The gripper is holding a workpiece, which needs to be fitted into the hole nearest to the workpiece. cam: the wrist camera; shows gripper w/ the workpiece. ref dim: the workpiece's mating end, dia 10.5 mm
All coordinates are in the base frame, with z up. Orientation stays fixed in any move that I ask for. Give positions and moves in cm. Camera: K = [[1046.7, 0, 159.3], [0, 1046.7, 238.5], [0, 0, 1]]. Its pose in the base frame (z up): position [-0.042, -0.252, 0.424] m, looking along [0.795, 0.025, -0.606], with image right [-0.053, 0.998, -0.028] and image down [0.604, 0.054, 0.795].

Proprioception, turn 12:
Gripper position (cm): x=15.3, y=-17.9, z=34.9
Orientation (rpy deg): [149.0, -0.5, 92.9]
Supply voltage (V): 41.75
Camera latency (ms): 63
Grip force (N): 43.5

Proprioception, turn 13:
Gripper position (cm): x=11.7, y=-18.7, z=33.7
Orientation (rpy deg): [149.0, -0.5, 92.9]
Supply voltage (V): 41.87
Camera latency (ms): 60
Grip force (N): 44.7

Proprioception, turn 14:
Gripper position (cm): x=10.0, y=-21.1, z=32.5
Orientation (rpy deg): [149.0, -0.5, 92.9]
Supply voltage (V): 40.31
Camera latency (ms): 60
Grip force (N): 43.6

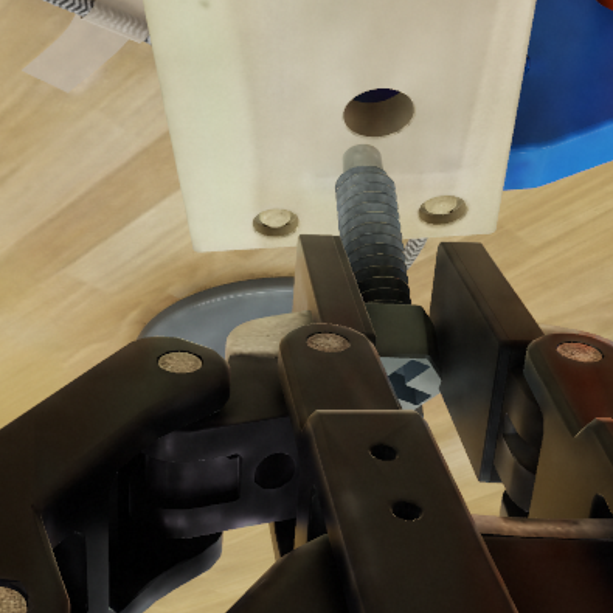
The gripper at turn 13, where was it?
x=11.7, y=-18.7, z=33.7
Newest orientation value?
[149.0, -0.5, 92.9]
